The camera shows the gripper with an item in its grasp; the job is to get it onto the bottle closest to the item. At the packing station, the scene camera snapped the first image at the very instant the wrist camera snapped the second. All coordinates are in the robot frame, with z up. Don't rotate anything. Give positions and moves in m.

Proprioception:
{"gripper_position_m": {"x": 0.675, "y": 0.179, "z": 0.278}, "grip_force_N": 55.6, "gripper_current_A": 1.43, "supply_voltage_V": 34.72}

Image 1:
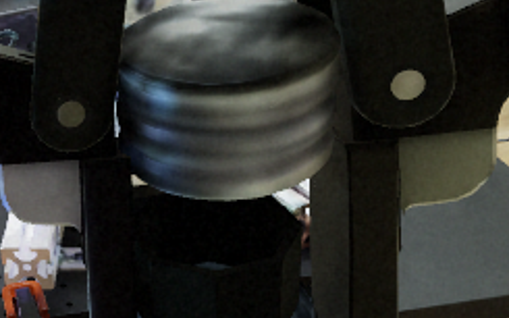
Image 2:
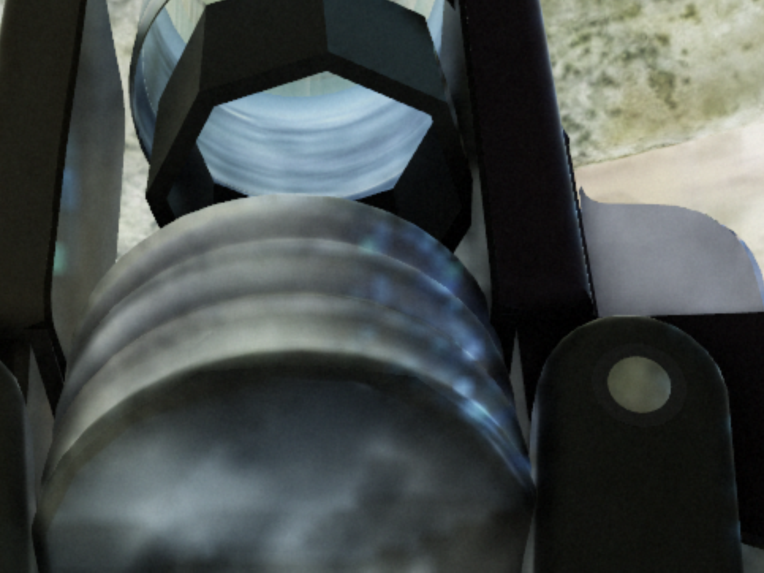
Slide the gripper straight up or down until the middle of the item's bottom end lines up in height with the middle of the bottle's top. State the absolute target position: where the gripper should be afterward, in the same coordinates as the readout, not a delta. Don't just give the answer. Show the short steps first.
Now at {"x": 0.675, "y": 0.179, "z": 0.278}
Move by {"x": 0.000, "y": 0.000, "z": -0.009}
x: 0.675 + 0.000 = 0.675
y: 0.179 + 0.000 = 0.179
z: 0.278 - 0.009 = 0.269
So: {"x": 0.675, "y": 0.179, "z": 0.269}
